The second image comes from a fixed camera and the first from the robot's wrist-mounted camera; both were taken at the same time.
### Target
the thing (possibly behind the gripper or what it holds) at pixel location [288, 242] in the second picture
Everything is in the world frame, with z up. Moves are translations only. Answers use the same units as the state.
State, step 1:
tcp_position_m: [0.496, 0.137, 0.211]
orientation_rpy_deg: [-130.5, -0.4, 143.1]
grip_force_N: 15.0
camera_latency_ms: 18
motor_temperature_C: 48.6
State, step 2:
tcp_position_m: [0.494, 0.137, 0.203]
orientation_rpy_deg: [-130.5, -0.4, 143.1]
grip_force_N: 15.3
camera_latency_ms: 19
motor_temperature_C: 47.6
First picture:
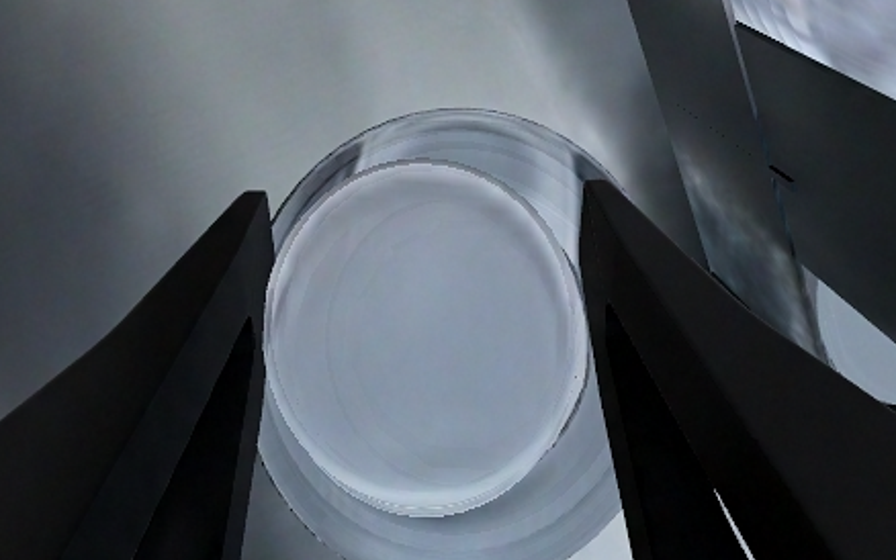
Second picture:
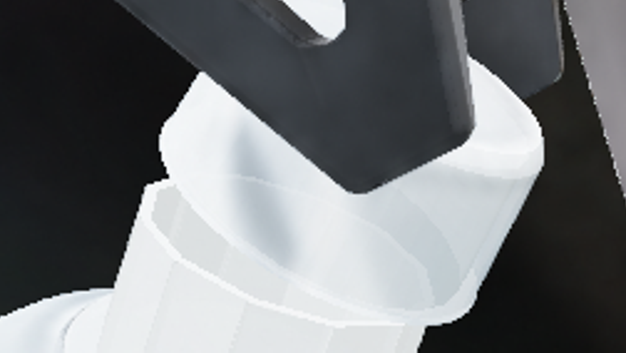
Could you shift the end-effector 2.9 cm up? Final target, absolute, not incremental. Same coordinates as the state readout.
[0.494, 0.137, 0.232]
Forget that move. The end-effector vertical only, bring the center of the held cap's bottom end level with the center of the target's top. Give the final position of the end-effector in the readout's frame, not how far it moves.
[0.494, 0.137, 0.199]
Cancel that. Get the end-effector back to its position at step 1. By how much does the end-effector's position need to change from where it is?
[0.002, 0.000, 0.008]
